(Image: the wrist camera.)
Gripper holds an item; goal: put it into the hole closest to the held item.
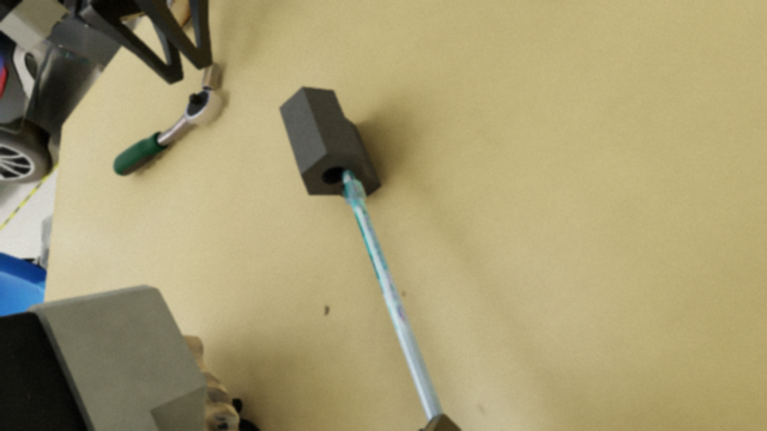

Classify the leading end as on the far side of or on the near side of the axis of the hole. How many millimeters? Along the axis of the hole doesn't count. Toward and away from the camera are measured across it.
0 mm

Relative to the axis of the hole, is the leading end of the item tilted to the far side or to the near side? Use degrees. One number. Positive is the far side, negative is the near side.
+5

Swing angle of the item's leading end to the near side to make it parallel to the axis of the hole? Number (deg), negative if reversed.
+5

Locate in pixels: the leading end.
x=346, y=173

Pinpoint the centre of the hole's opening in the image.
x=334, y=175

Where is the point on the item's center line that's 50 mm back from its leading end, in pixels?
x=374, y=250

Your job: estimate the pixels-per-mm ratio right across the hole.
2.0

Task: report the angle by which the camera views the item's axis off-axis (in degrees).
46°

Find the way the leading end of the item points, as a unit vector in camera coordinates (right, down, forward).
[-0.30, -0.73, 0.61]

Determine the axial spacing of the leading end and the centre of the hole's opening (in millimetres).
2 mm

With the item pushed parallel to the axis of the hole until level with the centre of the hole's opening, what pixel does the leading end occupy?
x=345, y=170
